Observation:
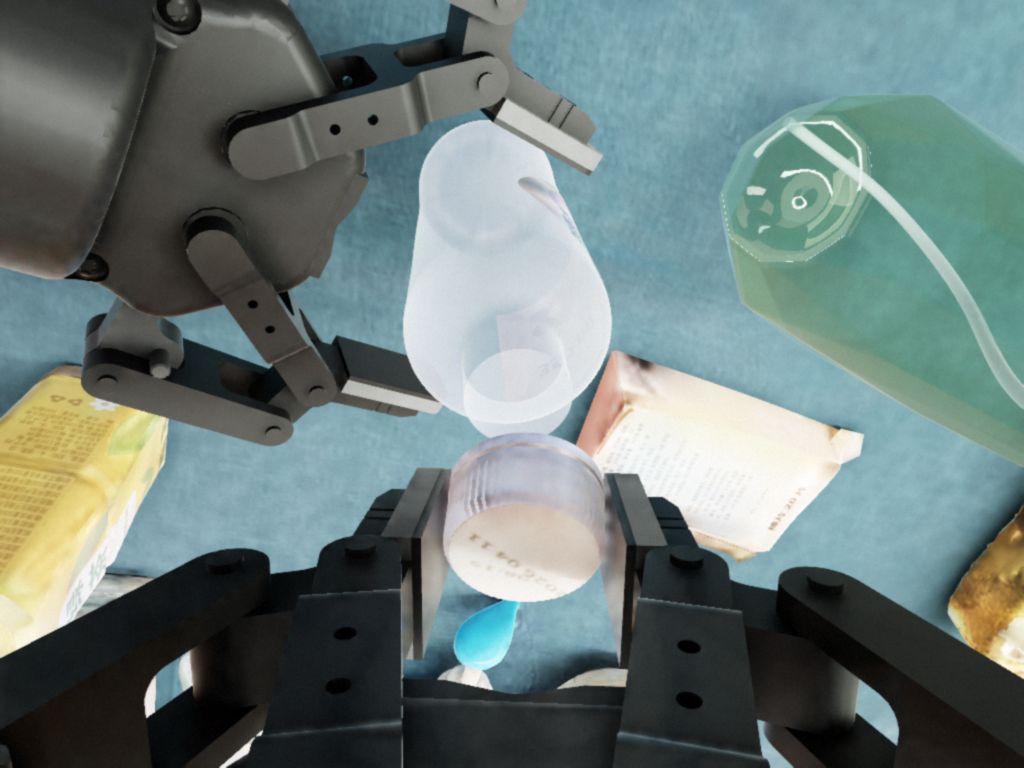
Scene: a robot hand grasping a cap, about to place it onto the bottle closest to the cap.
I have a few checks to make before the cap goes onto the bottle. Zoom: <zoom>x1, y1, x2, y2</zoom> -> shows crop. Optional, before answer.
<zoom>390, 330, 720, 660</zoom>
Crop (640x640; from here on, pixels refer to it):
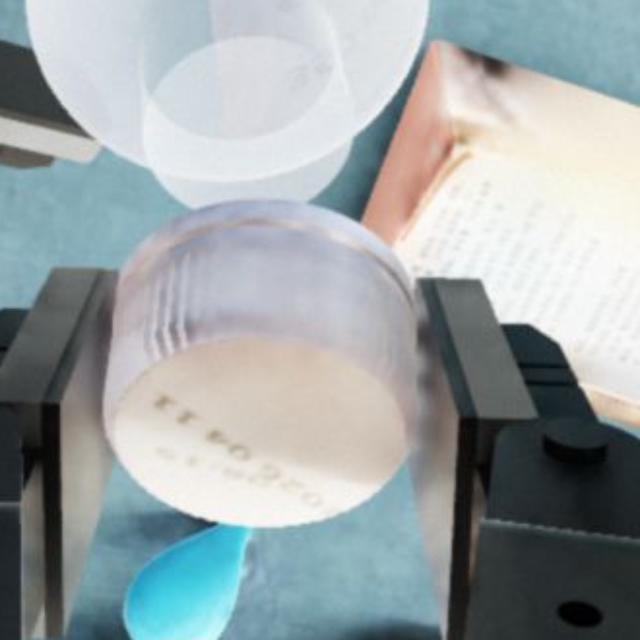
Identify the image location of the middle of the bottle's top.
(249, 131)
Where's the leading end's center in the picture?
(264, 309)
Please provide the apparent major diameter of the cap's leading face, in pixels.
299 px
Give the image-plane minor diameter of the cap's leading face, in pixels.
209 px
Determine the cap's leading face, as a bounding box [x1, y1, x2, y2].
[115, 198, 414, 406]
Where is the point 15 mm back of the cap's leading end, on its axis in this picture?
(261, 417)
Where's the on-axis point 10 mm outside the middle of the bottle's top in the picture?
(257, 176)
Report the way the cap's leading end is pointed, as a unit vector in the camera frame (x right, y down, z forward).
[0.04, -0.61, 0.79]
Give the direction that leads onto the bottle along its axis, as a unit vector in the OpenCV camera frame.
[-0.09, -0.49, 0.87]
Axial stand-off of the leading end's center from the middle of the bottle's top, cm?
1.86 cm
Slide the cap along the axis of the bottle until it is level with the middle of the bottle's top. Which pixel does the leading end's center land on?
(248, 215)
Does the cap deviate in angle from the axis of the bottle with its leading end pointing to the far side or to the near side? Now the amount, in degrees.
near side, 7°
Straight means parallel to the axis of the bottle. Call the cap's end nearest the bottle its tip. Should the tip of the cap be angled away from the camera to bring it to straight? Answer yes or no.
yes
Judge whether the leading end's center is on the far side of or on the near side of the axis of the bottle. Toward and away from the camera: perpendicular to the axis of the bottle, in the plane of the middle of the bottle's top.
far side
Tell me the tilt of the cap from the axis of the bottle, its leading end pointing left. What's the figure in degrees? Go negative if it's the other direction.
-8
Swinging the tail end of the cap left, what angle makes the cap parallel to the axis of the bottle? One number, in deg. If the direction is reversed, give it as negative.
-8
